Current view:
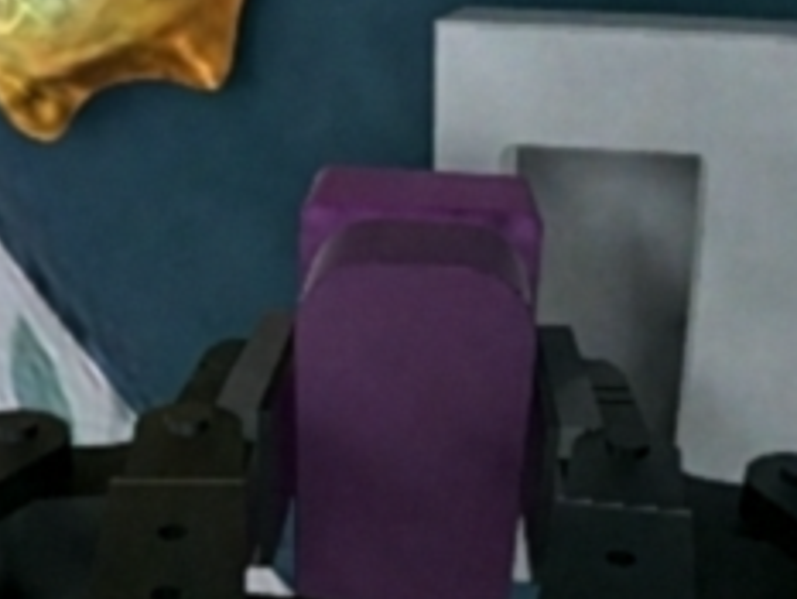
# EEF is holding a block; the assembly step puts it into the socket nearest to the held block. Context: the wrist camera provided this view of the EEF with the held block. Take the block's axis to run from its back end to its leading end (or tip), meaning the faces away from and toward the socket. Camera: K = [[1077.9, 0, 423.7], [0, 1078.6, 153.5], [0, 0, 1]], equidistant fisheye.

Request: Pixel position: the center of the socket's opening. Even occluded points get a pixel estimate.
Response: [592, 344]

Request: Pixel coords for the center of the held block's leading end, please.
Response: [415, 368]

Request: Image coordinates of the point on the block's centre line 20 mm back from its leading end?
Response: [411, 428]

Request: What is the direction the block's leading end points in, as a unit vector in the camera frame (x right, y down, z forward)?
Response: [0.02, -0.23, 0.97]

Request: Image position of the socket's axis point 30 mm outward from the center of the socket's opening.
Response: [578, 427]

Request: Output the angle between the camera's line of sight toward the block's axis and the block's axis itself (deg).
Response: 25

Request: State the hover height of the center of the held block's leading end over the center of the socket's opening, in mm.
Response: 11.8

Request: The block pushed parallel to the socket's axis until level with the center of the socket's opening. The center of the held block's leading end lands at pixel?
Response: [430, 339]

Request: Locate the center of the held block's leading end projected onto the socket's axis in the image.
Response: [588, 373]

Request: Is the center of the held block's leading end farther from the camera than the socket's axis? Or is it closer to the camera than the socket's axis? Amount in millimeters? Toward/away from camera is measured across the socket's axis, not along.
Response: 8.7 mm farther

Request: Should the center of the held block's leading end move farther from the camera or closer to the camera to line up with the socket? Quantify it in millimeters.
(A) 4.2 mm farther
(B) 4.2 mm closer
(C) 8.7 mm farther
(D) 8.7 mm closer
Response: D

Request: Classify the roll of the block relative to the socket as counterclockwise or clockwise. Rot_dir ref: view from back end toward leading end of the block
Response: clockwise

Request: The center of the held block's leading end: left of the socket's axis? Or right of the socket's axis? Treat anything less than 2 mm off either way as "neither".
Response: left

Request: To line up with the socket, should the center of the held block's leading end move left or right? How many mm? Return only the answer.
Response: 25.0 mm right

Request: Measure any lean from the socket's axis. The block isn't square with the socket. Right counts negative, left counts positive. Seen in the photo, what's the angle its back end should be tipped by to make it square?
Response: 11°

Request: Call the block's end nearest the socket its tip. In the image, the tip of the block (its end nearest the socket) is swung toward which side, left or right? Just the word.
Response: left

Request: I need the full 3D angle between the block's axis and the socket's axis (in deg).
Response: 11

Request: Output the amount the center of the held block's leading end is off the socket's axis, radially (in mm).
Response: 26.5
